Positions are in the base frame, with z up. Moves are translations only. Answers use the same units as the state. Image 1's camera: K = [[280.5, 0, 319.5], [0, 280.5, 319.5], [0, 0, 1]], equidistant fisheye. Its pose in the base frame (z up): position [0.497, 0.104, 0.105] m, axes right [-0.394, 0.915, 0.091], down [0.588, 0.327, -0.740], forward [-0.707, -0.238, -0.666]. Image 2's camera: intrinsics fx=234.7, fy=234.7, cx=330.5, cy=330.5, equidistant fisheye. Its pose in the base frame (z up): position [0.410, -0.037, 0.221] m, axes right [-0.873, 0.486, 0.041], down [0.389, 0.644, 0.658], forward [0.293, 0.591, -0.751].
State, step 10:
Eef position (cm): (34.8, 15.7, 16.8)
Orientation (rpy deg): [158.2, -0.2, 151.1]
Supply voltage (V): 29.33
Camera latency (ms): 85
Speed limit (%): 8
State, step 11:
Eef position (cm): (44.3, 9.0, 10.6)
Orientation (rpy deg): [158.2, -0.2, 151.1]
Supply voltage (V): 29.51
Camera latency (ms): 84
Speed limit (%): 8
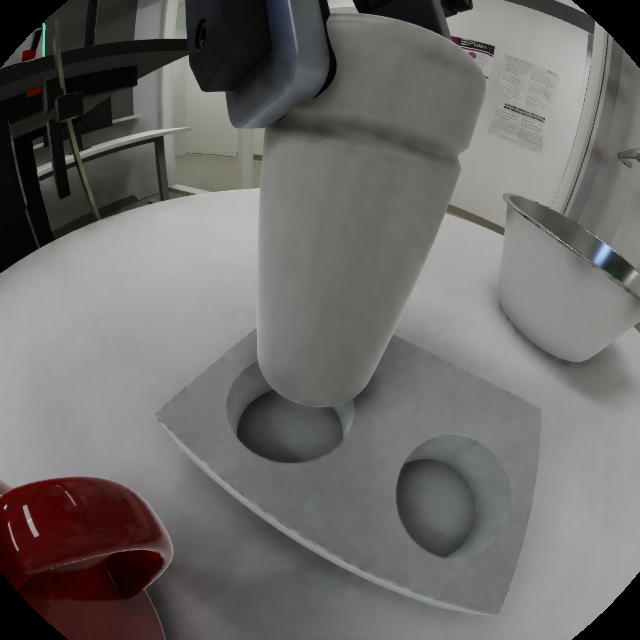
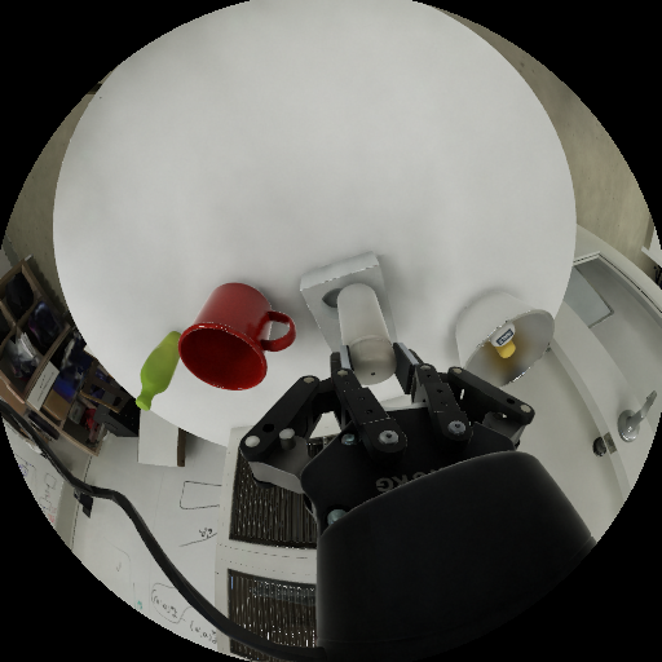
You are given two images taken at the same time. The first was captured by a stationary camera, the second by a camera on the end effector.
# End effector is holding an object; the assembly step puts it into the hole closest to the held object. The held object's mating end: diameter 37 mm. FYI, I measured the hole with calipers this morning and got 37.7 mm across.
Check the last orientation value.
[158.2, -0.2, 151.1]

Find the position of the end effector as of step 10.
(34.8, 15.7, 16.8)

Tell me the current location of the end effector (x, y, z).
(44.3, 9.0, 10.6)
